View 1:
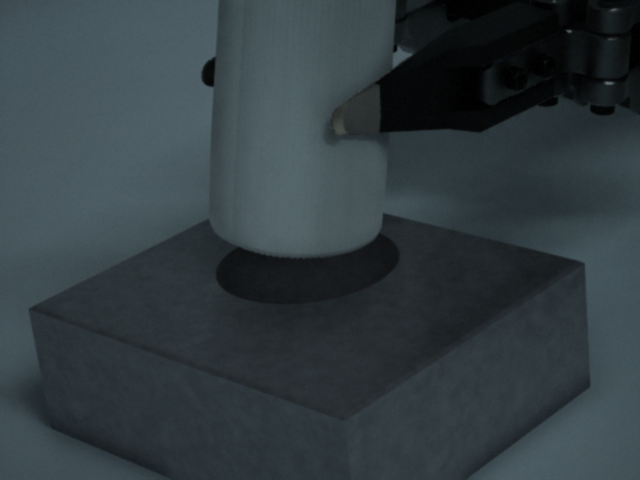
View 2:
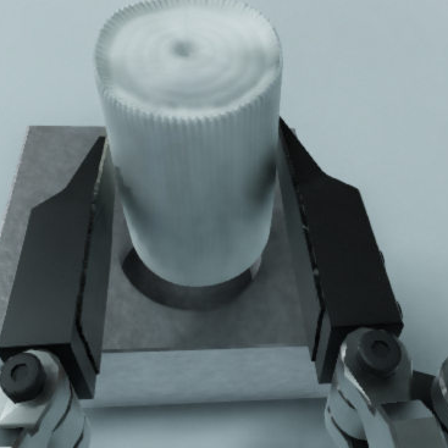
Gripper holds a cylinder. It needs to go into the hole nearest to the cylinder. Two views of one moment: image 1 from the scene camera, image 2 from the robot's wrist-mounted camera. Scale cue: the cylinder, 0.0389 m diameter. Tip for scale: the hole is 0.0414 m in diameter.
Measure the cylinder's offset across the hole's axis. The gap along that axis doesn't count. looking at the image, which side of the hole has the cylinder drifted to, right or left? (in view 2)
right
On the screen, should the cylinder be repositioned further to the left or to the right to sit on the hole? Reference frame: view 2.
It should be repositioned further to the left.
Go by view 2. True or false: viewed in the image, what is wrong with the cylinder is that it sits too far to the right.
True
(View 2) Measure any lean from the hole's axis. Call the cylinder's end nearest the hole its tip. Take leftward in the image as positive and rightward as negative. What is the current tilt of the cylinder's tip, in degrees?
-6°
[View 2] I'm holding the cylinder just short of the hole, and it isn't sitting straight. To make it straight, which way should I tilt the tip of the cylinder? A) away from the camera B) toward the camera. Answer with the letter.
B
